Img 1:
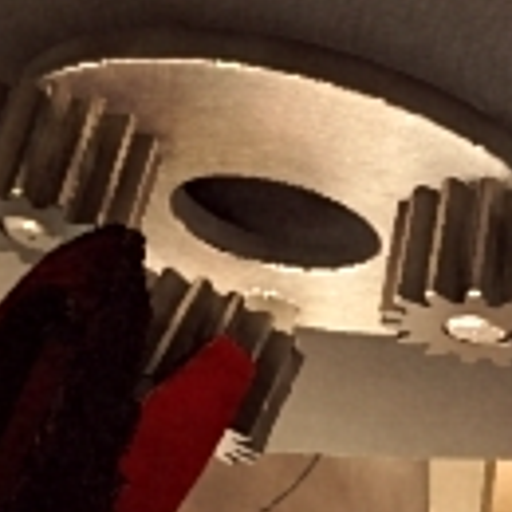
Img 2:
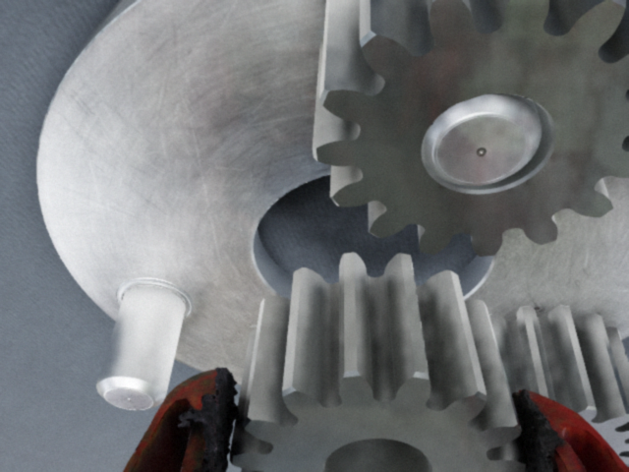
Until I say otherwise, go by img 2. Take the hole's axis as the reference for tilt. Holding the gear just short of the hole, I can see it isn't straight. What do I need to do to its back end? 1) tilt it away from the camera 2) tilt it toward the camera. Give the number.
1
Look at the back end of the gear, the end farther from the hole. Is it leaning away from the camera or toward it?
Toward it
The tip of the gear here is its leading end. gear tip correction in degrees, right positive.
2
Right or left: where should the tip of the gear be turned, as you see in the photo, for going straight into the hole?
right
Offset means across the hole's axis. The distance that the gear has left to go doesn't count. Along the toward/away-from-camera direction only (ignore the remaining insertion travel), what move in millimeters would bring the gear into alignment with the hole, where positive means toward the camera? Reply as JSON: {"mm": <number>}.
{"mm": -7.5}
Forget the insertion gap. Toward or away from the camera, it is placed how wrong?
Too much toward the camera
